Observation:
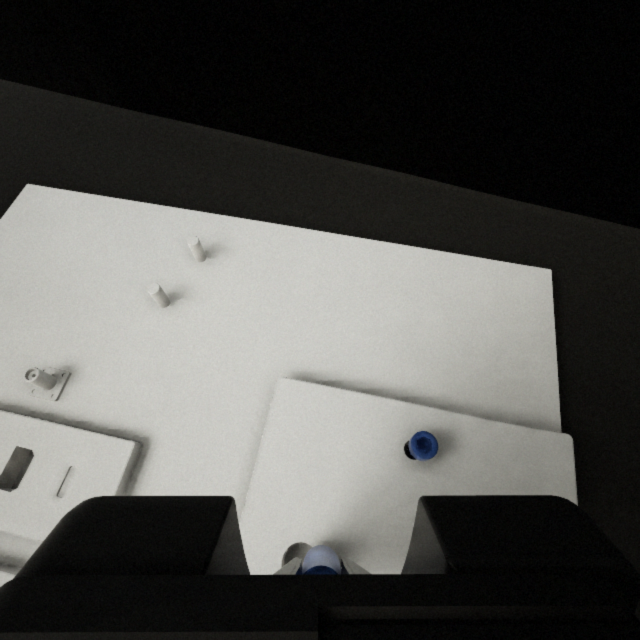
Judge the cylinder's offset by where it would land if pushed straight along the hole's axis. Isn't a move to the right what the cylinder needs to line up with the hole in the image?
No

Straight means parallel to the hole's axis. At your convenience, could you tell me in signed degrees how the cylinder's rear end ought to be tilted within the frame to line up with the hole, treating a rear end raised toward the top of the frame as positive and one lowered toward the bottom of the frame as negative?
+3°

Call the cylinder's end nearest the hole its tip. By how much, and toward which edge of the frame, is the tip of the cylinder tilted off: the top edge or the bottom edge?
3° toward the top edge

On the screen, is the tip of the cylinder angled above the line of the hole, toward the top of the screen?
Yes
